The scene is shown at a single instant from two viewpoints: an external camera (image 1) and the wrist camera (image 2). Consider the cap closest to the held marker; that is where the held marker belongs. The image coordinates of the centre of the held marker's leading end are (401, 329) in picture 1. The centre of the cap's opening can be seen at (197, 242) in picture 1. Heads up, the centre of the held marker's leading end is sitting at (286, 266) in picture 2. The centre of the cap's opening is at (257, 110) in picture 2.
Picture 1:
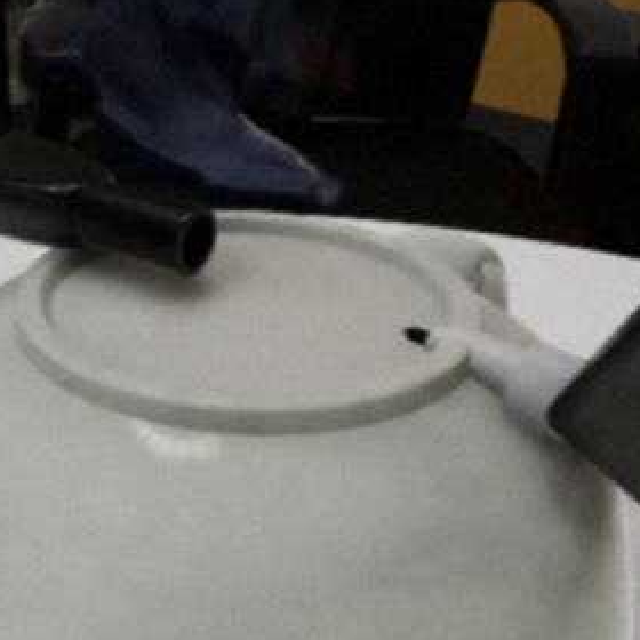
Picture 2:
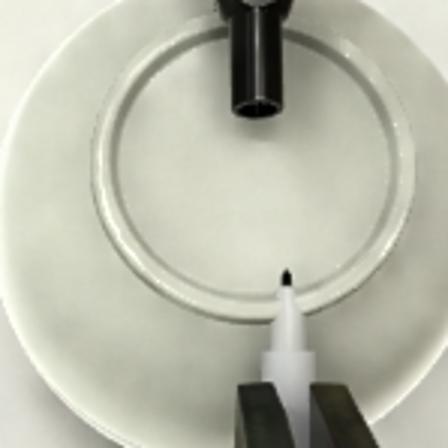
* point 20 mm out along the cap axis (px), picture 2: (260, 212)

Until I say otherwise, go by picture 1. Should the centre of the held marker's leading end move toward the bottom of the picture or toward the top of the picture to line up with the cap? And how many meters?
0.0034 m up

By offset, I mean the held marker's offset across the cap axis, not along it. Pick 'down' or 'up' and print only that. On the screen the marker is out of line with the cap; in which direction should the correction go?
up

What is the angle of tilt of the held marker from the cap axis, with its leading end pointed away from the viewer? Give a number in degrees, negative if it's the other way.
-2.7
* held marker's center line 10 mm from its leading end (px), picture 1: (474, 359)
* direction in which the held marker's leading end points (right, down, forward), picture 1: [-0.75, -0.40, 0.53]

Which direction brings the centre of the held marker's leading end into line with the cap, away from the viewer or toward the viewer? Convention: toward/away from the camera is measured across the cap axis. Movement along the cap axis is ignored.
toward

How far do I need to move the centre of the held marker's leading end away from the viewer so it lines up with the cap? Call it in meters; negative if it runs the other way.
-0.0080
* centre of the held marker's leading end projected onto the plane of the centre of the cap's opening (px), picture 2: (281, 122)
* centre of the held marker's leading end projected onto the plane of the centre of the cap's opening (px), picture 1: (217, 273)

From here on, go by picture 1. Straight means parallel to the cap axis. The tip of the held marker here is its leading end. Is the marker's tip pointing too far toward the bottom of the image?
No
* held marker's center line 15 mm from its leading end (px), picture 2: (287, 345)

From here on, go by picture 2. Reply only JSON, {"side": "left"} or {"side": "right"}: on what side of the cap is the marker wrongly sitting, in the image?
{"side": "right"}
